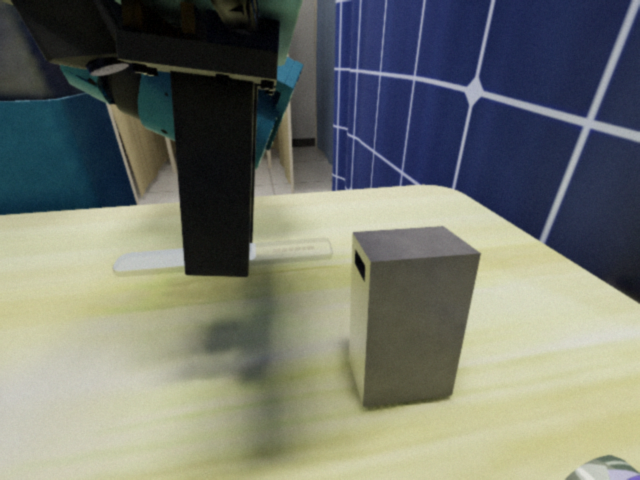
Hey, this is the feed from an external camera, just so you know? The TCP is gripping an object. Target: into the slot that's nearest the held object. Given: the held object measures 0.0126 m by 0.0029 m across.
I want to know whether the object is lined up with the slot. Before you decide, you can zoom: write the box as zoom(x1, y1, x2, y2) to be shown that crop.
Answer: zoom(220, 180, 410, 370)
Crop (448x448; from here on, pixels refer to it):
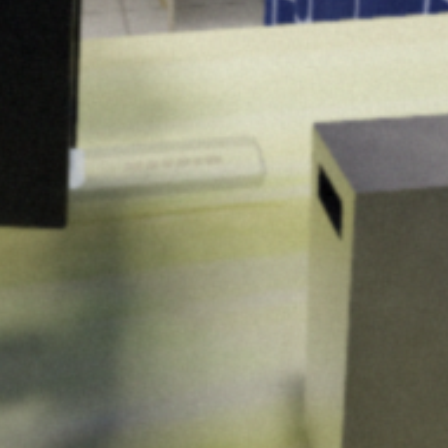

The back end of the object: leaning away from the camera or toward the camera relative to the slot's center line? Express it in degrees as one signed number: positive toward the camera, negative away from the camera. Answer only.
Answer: 0

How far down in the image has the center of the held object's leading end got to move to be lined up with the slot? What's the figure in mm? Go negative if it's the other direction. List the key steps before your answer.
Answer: Leading end at (261, 159), slot at (329, 199)
Gap along the axis ≈ 12.0 mm
Pushed straight in, it lands at (324, 154)
Its miss has a component of 45.5 px up in the image
Scale that way ≈ 5.35 px/mm
Offset = 45.5 / 5.35 = 8.5 mm
Answer: 8.5

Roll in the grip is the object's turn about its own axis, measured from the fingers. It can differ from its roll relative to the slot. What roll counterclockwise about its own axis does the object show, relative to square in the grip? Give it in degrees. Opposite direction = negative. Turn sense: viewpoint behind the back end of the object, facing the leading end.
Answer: -14

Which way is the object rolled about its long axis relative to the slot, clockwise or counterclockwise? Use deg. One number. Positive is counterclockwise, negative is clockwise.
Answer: -13
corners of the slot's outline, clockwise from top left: (318, 161), (342, 203), (340, 241), (317, 196)
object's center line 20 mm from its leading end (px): (153, 167)
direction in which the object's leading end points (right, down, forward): [0.99, -0.08, 0.11]
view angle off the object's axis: 82 degrees
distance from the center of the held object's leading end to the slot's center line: 8.5 mm
